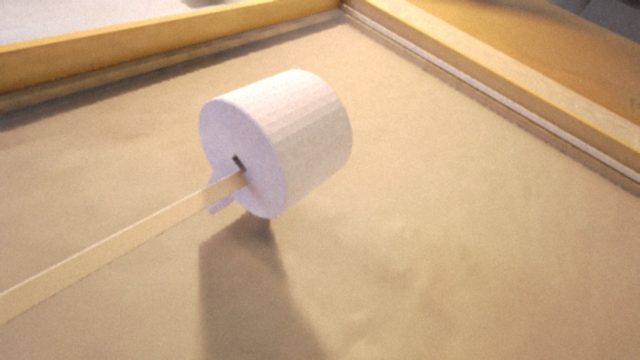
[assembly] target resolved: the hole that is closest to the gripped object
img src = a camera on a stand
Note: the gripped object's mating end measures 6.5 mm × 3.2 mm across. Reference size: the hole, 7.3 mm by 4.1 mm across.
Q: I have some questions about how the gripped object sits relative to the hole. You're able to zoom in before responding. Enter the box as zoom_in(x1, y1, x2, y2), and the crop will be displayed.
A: zoom_in(160, 130, 260, 230)
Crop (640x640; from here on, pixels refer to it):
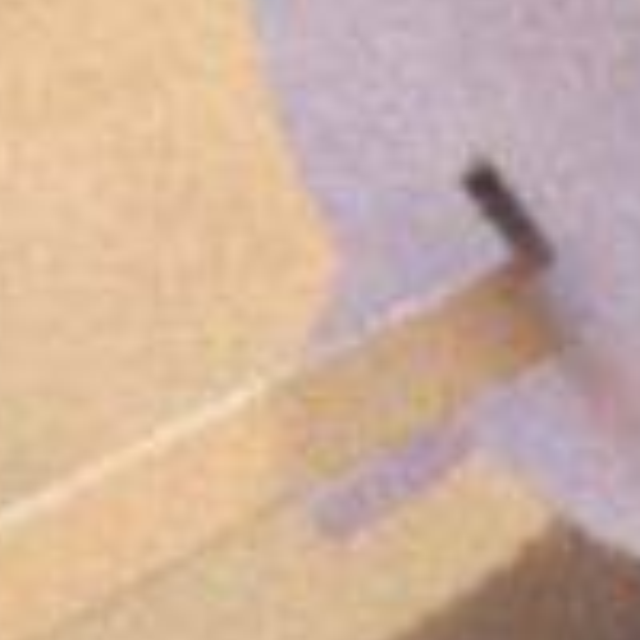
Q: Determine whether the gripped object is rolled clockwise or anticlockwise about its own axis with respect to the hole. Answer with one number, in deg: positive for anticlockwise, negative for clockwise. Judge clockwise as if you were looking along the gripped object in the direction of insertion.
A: -10
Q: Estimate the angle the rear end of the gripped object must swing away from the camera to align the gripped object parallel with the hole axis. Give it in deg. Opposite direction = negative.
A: 8
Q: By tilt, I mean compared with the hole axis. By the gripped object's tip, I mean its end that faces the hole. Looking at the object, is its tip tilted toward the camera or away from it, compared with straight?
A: away
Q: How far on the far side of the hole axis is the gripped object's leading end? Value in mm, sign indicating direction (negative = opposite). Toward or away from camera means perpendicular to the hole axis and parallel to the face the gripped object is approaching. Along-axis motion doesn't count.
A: 3
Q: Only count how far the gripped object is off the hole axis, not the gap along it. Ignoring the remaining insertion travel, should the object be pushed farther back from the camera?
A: No.
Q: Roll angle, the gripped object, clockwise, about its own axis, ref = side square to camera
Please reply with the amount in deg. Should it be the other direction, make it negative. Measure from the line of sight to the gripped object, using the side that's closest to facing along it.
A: 0
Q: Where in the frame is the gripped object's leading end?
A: [528, 305]
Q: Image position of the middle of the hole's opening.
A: [507, 217]
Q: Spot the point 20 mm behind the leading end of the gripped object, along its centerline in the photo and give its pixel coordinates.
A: [232, 474]
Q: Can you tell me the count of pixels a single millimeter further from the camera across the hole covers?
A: 8.4
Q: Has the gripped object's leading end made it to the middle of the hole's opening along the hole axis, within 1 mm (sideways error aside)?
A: Yes
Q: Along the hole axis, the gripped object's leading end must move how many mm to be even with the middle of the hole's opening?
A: 0 mm
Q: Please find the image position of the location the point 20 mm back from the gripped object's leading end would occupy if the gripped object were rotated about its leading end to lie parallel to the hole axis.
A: [219, 491]
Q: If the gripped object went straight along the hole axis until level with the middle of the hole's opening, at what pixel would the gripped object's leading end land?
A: [534, 301]
